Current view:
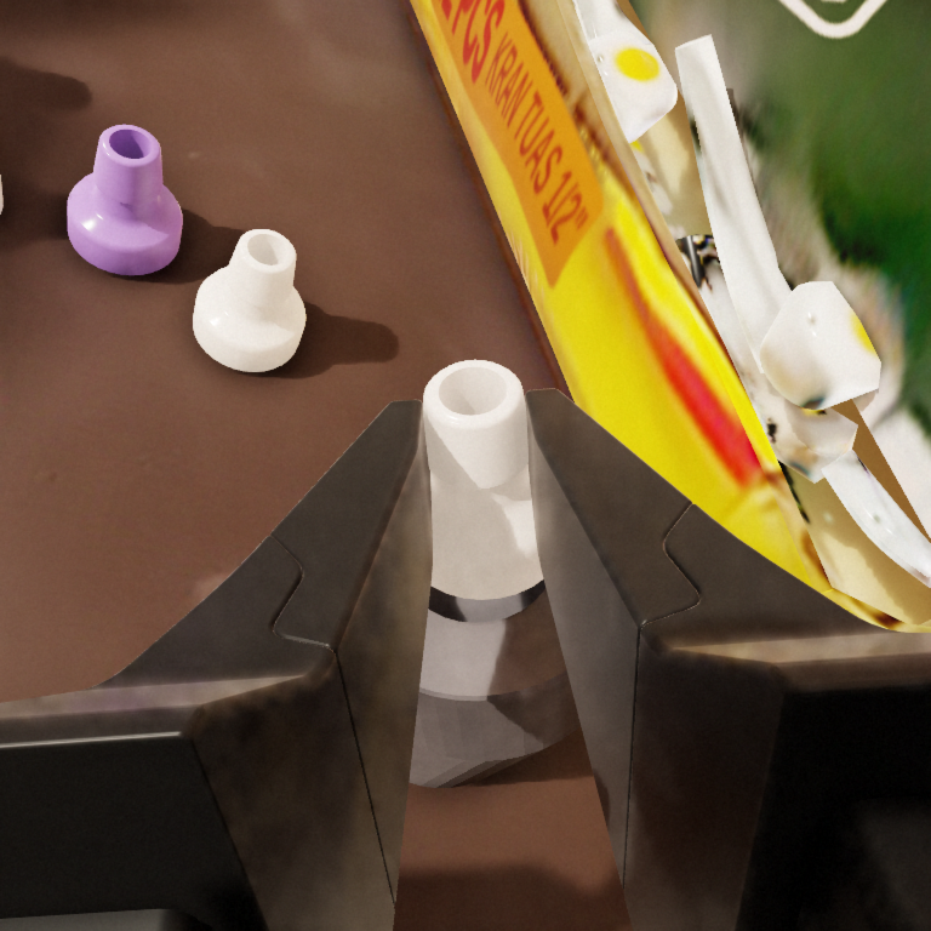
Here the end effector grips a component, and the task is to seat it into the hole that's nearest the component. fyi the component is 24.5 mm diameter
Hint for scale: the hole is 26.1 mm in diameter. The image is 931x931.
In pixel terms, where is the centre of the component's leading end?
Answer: [484, 530]
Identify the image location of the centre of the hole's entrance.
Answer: [478, 554]
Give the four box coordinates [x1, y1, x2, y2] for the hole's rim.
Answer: [401, 492, 555, 622]
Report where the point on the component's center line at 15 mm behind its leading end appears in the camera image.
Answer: [478, 462]
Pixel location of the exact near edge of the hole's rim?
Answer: [484, 622]
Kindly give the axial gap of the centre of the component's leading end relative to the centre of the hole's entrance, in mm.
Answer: 19.6
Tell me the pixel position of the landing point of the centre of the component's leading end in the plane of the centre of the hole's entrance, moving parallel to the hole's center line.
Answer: [490, 599]
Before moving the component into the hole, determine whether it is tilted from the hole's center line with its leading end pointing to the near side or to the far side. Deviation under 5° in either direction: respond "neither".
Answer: neither
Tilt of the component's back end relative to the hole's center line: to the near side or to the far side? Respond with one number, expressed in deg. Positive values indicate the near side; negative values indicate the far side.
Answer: -1.7
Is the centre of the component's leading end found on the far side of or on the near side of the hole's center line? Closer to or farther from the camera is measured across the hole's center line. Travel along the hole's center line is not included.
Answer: near side
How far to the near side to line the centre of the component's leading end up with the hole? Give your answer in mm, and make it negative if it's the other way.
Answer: -9.1
